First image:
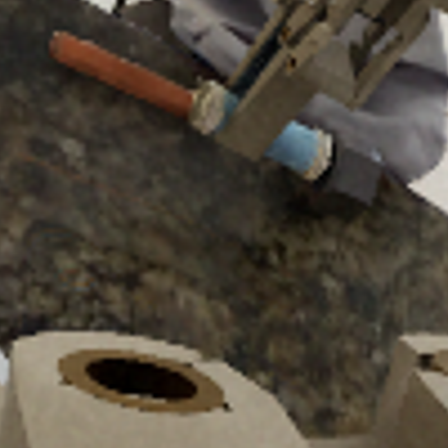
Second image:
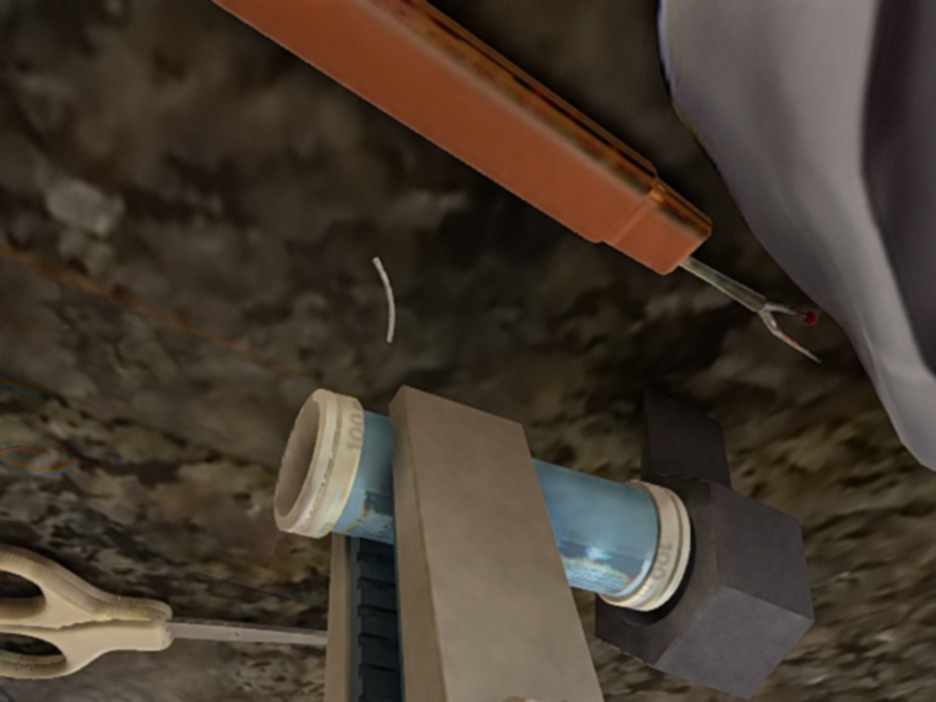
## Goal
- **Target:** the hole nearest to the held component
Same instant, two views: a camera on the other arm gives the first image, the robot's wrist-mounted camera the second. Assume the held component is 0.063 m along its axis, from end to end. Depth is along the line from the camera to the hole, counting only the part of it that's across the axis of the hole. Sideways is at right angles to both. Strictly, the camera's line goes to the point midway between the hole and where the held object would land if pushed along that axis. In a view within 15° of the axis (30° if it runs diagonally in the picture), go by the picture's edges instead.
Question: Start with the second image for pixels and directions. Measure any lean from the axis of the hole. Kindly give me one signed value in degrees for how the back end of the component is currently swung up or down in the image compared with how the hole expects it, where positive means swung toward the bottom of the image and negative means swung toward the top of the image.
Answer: +6°

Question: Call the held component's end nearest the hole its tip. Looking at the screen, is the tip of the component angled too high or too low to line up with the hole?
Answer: Too high

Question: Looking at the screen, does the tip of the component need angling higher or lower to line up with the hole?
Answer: Lower

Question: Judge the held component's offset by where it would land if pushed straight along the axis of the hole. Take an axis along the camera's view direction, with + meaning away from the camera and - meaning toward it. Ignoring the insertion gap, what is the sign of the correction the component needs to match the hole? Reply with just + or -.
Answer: +

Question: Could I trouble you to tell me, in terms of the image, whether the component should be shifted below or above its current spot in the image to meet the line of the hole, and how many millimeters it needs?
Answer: Below, 2.1 mm

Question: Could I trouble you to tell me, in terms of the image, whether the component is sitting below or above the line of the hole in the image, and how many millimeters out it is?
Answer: Above, 2.1 mm

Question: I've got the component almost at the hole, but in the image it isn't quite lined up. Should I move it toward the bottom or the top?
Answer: bottom
